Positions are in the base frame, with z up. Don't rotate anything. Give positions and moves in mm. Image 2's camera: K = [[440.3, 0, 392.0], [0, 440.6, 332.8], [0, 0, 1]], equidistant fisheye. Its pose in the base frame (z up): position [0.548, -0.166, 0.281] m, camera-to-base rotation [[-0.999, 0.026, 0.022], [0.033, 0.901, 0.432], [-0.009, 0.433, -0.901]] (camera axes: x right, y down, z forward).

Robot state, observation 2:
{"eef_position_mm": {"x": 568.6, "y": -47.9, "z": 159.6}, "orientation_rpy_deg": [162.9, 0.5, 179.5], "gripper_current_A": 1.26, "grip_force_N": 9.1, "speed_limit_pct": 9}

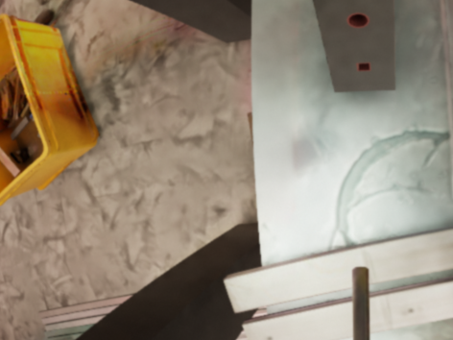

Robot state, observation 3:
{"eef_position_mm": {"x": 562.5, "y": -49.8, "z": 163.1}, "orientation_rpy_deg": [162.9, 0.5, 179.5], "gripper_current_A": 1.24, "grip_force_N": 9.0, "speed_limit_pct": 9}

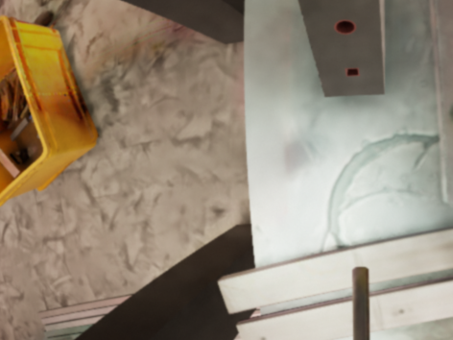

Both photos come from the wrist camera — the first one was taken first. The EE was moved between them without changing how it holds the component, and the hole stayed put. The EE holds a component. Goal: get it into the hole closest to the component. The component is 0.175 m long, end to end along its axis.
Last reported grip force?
9.0 N
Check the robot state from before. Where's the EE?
{"x": 562.5, "y": -49.8, "z": 163.1}
